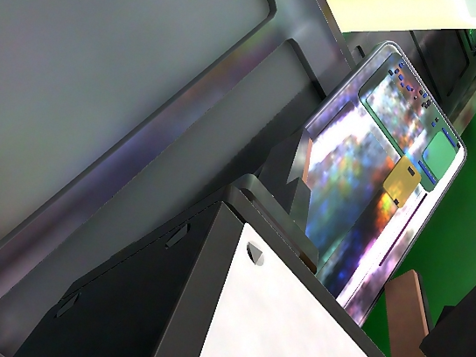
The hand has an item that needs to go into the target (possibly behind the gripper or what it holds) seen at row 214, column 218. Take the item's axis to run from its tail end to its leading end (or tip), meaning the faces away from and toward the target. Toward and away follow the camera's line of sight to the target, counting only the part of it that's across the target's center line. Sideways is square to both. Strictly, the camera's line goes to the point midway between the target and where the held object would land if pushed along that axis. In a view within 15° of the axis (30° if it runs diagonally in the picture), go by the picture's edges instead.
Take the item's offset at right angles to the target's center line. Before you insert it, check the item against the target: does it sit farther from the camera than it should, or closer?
Farther
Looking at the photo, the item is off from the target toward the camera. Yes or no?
No
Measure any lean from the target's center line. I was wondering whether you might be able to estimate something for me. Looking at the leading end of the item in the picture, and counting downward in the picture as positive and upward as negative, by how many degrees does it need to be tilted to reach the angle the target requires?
-6°
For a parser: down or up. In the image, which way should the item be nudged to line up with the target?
down
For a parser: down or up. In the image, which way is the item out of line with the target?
up
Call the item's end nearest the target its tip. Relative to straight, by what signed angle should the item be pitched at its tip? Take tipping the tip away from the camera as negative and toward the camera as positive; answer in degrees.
+13°
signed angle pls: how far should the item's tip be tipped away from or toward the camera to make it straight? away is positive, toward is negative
-13°
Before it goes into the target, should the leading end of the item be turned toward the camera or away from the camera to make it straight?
toward
